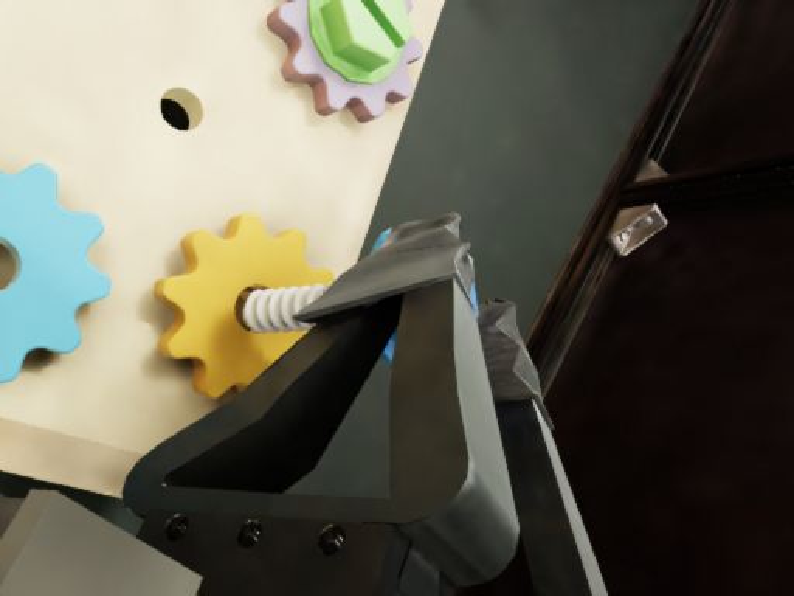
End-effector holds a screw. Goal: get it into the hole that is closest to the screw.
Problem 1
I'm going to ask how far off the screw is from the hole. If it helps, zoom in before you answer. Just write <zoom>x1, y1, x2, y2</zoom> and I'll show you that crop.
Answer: <zoom>160, 220, 330, 390</zoom>
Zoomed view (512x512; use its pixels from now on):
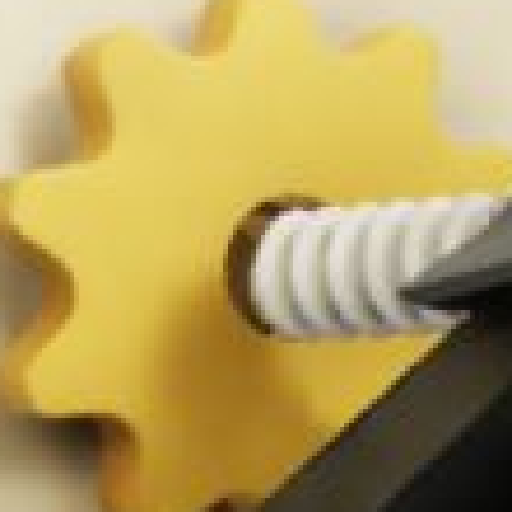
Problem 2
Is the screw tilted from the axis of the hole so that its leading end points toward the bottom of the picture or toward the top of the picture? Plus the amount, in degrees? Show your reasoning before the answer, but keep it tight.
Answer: Leading end at [286, 270]
10 mm back along its center line: [373, 264]
If it were straight, that would be at [335, 269]
The difference has a component of 3.7 px toward the top of the picture
At about 11.69 px/mm, that's 3.7 / 11.69 = 0.3 mm
Its tail end leans asin(0.3 / 10) = 2° that way, so its leading end points toward the bottom of the picture
Answer: down, 2°
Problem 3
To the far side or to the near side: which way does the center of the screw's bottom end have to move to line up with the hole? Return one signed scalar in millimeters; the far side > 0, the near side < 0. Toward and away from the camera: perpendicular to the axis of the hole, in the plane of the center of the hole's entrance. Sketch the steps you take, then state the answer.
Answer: Leading end at [286, 270], hole at [294, 267]
Gap along the axis ≈ 7.1 mm
Pushed straight in, it lands at [254, 272]
Its miss has a component of 39.9 px to the near side
Scale that way ≈ 10.05 px/mm
Offset = 39.9 / 10.05 = 4.0 mm
Answer: 4.0
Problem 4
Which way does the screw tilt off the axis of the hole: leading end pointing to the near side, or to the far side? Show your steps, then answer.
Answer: Leading end at [286, 270]
10 mm back along its center line: [373, 264]
If it were straight, that would be at [335, 269]
The difference has a component of 42.0 px to the far side
At about 10.55 px/mm, that's 42.0 / 10.55 = 4.0 mm
Its tail end leans asin(4.0 / 10) = 24° that way, so its leading end points to the near side
Answer: near side
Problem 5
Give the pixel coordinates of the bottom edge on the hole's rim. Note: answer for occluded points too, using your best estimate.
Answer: [296, 341]
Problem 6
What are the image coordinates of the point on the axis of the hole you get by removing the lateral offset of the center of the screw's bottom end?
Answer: [327, 266]
